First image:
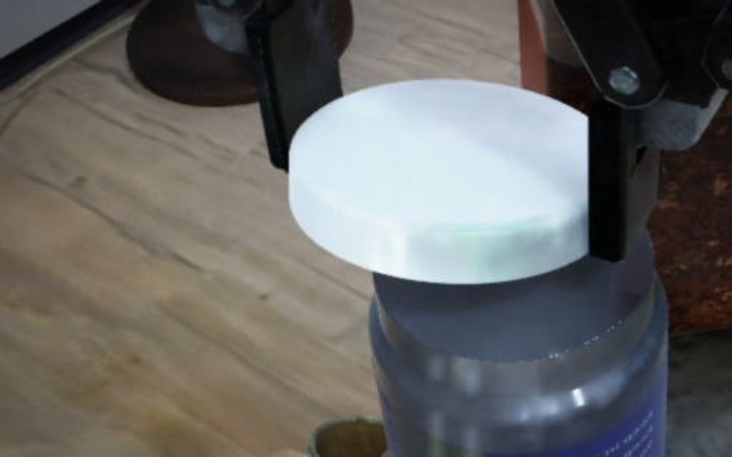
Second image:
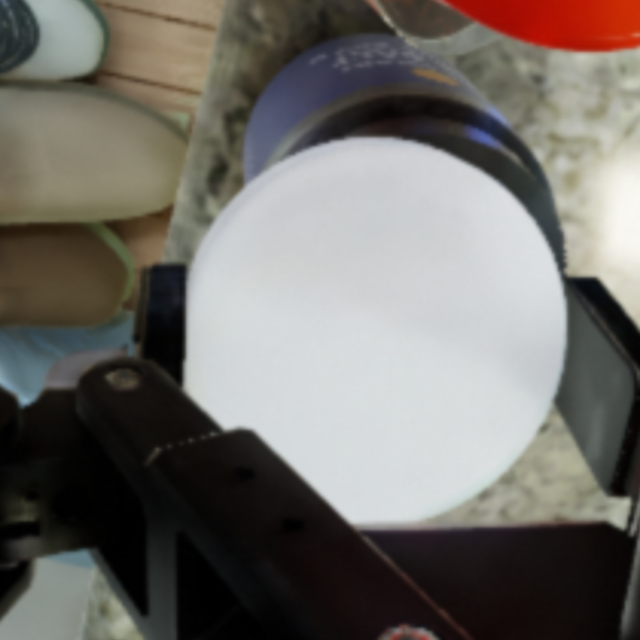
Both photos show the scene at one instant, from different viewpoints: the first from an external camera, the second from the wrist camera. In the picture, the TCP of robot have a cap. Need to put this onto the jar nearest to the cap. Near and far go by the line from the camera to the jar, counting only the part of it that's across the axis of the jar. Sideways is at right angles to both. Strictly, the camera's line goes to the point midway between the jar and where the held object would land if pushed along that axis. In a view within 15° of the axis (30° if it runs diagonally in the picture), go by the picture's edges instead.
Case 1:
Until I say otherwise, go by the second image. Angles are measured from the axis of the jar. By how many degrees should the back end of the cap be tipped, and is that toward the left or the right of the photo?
6°, toward the left.
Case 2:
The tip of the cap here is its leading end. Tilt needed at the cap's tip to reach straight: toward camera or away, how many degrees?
Toward, 12°
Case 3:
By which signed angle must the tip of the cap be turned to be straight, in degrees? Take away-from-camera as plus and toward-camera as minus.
-12°
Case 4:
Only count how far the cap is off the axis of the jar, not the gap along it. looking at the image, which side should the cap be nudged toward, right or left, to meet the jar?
right
